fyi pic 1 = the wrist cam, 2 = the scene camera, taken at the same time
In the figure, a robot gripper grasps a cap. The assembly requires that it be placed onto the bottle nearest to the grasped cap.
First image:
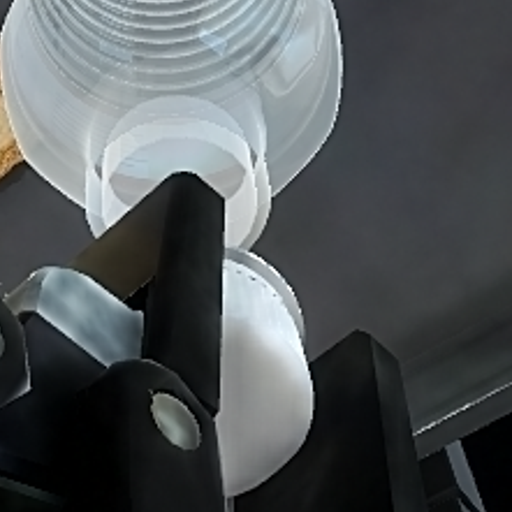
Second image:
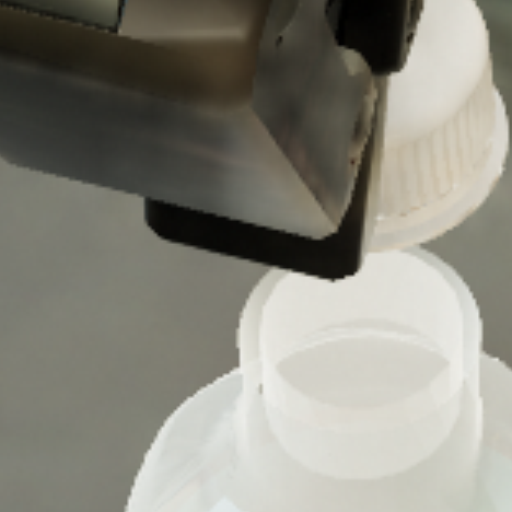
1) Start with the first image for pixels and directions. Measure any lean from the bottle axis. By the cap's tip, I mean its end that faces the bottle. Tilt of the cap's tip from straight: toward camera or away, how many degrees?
Away, 6.1°

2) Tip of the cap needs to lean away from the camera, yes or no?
No

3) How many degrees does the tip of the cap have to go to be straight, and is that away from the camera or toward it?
6.1°, toward the camera

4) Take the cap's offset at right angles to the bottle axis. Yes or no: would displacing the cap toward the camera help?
Yes

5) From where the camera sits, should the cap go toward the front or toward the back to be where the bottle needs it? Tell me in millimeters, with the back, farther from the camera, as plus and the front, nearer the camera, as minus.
-2.2 mm
